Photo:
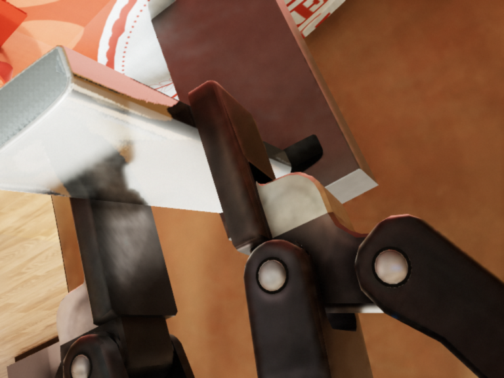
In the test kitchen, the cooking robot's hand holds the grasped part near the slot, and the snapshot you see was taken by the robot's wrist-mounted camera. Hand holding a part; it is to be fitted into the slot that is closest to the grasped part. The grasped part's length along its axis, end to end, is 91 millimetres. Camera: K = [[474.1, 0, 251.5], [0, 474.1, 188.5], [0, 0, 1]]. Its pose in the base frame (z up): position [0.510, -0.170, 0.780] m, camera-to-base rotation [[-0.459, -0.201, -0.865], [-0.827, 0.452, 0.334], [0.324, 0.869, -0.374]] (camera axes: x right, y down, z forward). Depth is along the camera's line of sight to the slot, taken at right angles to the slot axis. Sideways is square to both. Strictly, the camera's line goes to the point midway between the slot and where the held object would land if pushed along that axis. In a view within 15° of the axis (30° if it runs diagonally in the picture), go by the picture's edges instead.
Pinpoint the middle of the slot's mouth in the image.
x=280, y=167

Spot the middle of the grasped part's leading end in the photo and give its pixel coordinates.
x=249, y=183

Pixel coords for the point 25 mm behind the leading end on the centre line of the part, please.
x=212, y=174

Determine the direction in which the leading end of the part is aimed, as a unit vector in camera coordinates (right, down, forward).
[0.42, 0.10, 0.90]

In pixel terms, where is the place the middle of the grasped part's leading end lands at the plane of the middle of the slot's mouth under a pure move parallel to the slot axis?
x=263, y=189

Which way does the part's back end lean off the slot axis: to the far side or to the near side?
Near side

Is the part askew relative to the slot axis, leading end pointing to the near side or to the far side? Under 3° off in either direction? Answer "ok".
Far side

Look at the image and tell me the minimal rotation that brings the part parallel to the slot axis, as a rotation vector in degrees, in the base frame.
[0, 7, 0]

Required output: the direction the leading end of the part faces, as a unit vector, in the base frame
[-0.99, 0.00, -0.12]

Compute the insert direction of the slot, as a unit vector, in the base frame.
[-1.00, 0.00, 0.00]

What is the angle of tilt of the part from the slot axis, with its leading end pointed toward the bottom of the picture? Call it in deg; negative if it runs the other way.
-4

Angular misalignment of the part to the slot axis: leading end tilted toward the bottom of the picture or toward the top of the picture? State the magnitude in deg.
Up, 4°

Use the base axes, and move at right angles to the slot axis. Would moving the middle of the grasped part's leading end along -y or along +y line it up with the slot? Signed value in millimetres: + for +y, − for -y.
-8.6

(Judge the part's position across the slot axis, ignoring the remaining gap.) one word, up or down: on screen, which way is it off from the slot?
down

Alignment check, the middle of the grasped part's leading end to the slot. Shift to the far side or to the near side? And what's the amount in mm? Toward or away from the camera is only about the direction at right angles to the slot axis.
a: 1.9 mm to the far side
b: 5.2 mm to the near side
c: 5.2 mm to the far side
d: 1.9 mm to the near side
d
